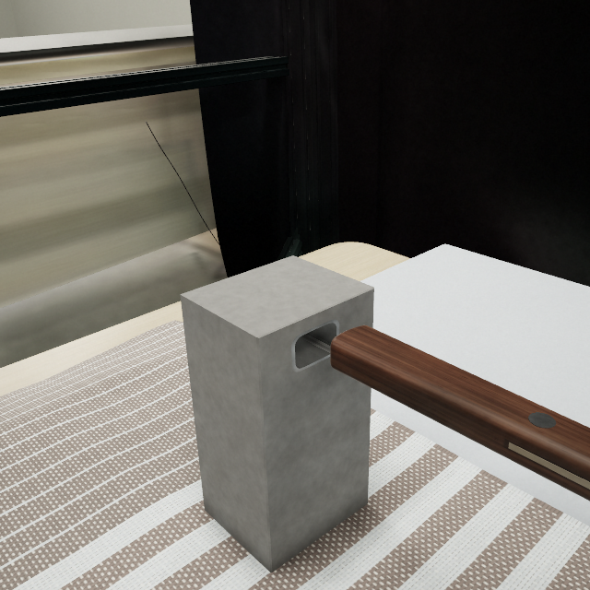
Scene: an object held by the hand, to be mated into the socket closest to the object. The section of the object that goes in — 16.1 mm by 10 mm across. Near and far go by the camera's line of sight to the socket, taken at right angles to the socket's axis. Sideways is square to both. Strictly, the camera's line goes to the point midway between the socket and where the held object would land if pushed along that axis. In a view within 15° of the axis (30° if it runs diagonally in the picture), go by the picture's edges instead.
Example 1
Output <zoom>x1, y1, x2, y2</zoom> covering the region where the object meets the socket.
<zoom>220, 180, 520, 480</zoom>
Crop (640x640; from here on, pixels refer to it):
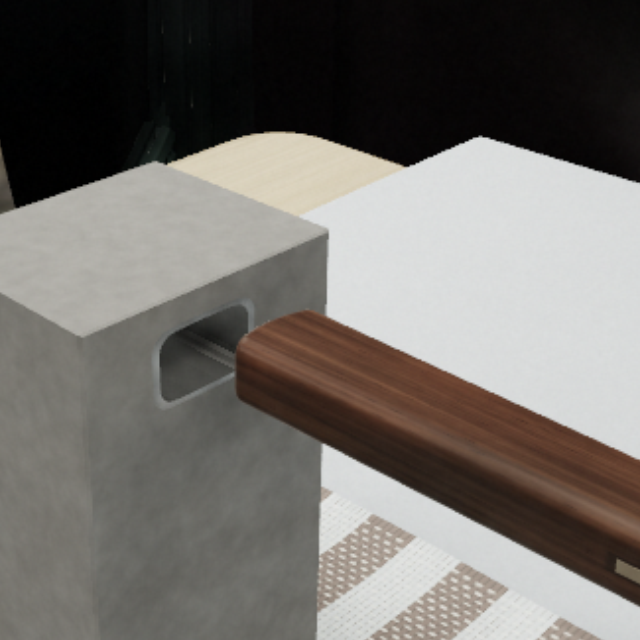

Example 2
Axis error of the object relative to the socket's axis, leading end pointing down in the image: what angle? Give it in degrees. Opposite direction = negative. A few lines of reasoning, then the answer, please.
Leading end at [265, 349]
50 mm back along its center line: [586, 506]
If it were straight, that would be at [586, 507]
The difference has a component of 1.3 px up in the image
At about 8.94 px/mm, that's 1.3 / 8.94 = 0.1 mm
Its back end leans asin(0.1 / 50) = 0° that way
Answer: 0

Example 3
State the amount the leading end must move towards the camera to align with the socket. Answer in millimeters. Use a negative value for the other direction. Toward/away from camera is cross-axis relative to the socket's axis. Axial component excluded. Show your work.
Leading end at [265, 349], socket at [205, 352]
Gap along the axis ≈ 11.8 mm
Pushed straight in, it lands at [207, 320]
Its miss has a component of 12.8 px towards the camera
Scale that way ≈ 4.47 px/mm
Offset = 12.8 / 4.47 = 2.9 mm
Answer: -2.9

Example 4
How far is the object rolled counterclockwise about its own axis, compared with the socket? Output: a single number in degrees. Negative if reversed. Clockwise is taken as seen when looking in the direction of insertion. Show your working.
Across its leading end, its midline runs from [264, 380] to [266, 317]
Matched to the socket, that would run from [265, 380] to [265, 317]
So it's rolled about 1° clockwise
Answer: -1

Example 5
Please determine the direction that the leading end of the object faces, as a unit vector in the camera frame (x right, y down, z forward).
[-0.66, -0.30, 0.69]

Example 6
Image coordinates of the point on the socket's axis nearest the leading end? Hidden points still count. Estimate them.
[263, 382]
